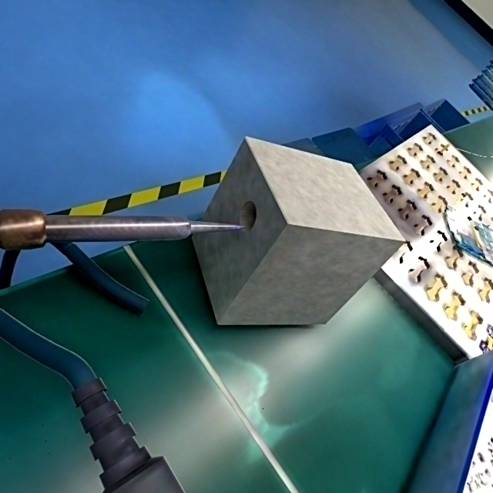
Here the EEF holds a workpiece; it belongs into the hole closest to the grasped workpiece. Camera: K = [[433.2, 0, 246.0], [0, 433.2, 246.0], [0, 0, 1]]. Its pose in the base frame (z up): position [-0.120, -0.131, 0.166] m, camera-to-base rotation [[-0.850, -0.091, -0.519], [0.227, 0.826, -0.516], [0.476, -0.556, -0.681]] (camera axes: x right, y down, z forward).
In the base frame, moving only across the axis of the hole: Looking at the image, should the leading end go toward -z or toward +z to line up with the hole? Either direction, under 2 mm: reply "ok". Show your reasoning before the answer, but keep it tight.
Move toward the bottom of the picture ≈ -4.0 mm, along [0.00, 0.76, -0.66]
Move away from the viewer ≈ 2.5 mm, along [0.00, -0.66, -0.76]
z: -4.0 × -0.66 + 2.5 × -0.76 = 0.7 mm
=> ok
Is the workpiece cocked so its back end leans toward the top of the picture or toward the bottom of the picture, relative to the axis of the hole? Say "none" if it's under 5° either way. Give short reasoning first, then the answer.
Leading end at [245, 227]
50 mm back along its center line: [100, 228]
If it were straight, that would be at [105, 208]
The difference has a component of 21.5 px toward the bottom of the picture
At about 3.21 px/mm, that's 21.5 / 3.21 = 6.7 mm
Its back end leans asin(6.7 / 50) = 8° that way, so its leading end points toward the top of the picture
=> down
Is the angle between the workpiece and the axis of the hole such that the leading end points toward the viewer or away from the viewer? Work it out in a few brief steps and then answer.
If it were straight, the workpiece would be seen about 59° from end-on
It's seen about 68° from end-on
Its back end leans 68 - 59 = 9° away from the viewer, so its leading end points toward the viewer
=> toward
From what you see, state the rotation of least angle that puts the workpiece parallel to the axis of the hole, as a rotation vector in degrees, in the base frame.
[0, -11, 0]
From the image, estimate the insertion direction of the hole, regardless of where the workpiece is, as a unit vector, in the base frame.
[-1.00, 0.00, 0.00]
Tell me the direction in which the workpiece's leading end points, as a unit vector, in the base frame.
[-0.98, -0.01, 0.20]
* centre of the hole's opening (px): [247, 216]
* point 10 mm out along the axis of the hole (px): [224, 212]
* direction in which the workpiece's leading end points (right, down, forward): [0.93, -0.03, 0.38]
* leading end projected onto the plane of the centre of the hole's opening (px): [249, 227]
